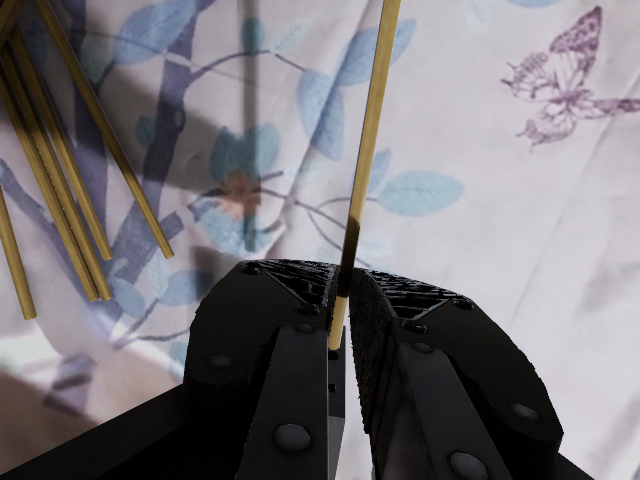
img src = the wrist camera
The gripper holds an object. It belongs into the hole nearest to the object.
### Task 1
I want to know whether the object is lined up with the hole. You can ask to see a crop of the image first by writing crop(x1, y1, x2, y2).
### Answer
crop(290, 290, 390, 390)
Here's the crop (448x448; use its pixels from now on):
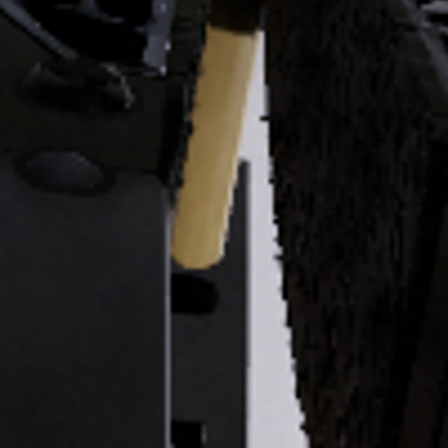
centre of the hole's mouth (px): x=186, y=294
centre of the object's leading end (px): x=191, y=257
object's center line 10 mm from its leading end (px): x=209, y=158
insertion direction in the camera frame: [-0.12, 0.94, 0.31]
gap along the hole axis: 6.4 mm
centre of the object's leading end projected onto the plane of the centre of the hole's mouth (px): x=183, y=315
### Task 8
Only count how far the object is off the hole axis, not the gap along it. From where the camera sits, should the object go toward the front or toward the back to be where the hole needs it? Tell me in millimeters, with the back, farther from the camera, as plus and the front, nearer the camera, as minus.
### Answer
+3.3 mm
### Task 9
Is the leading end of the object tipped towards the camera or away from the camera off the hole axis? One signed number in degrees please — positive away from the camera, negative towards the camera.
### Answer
-6
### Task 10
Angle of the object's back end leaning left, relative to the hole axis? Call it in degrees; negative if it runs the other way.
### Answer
-1
